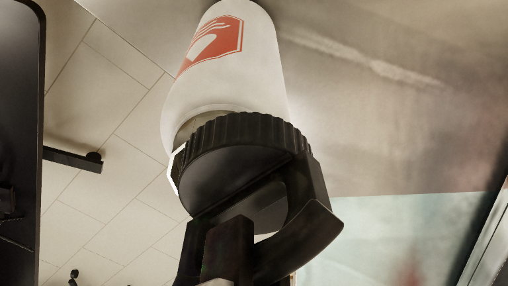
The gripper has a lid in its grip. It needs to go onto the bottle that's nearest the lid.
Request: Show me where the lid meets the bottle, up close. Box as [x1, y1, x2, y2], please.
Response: [110, 16, 380, 286]
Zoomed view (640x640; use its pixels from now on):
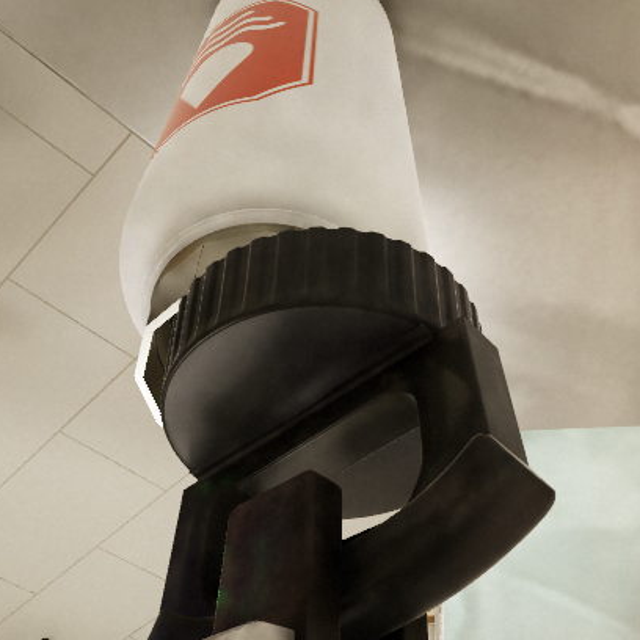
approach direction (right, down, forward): [0.00, -0.60, 0.80]
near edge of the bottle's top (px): (267, 276)
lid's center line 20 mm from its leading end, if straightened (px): (327, 413)
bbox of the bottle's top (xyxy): [135, 279, 389, 467]
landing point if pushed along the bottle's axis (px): (328, 330)
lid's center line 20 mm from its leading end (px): (327, 418)
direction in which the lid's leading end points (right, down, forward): [-0.01, -0.65, 0.76]
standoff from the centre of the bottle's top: 0.70 cm
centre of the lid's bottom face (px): (328, 350)
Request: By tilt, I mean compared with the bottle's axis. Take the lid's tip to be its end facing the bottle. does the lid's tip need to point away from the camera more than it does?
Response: yes
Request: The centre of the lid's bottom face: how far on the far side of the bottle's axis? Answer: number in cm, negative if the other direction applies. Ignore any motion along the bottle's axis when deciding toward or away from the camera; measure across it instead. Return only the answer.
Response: -1.73
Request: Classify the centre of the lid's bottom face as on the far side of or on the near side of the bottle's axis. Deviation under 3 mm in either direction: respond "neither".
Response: near side
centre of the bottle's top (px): (263, 381)
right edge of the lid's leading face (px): (480, 359)
